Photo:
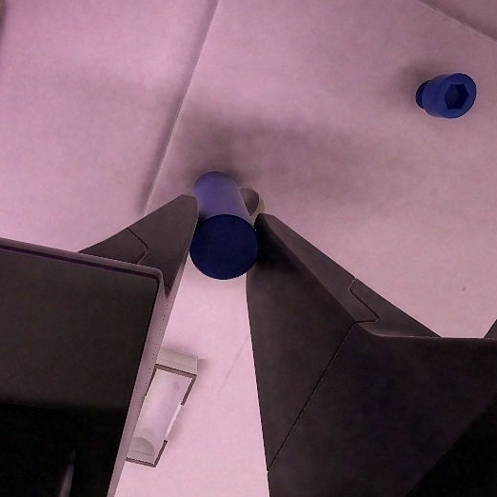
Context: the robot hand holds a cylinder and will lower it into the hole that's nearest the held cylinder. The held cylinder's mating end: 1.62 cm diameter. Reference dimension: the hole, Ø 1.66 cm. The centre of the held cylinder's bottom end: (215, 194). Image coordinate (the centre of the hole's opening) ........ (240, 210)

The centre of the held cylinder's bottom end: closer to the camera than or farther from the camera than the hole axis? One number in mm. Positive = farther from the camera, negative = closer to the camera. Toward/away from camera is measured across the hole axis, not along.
-8
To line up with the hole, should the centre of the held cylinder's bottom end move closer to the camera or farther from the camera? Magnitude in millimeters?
Farther, 8 mm
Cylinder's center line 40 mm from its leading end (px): (221, 233)
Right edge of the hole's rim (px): (263, 204)
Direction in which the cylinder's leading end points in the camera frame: [-0.07, -0.35, 0.94]
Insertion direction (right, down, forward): [-0.07, -0.35, 0.93]
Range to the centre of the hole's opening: 14.3 cm
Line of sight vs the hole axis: 17°
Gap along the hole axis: 2 mm
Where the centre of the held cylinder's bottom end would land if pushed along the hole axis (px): (215, 192)
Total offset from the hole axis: 11 mm
